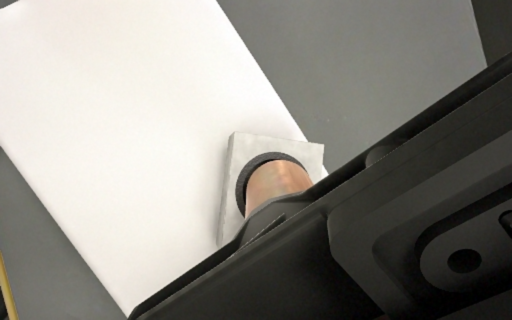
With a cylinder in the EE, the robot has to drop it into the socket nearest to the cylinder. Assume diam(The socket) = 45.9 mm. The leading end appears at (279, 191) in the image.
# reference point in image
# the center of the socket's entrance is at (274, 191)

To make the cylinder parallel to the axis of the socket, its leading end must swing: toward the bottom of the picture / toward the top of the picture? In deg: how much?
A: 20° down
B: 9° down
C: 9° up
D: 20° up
A
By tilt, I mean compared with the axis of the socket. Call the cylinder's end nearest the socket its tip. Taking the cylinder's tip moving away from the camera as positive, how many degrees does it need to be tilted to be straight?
-8°
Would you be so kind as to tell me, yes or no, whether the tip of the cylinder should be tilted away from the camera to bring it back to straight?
No
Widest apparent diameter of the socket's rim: 66 px
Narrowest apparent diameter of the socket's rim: 63 px
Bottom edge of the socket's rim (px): (269, 224)
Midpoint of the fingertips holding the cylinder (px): (294, 239)
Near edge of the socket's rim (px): (243, 185)
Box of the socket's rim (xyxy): [242, 159, 305, 224]
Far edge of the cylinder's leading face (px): (311, 198)
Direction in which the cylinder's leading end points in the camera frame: [-0.01, -0.27, 0.96]
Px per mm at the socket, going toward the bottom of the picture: 1.4
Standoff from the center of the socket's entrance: 10.5 mm
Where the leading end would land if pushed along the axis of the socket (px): (275, 190)
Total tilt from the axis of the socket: 22°
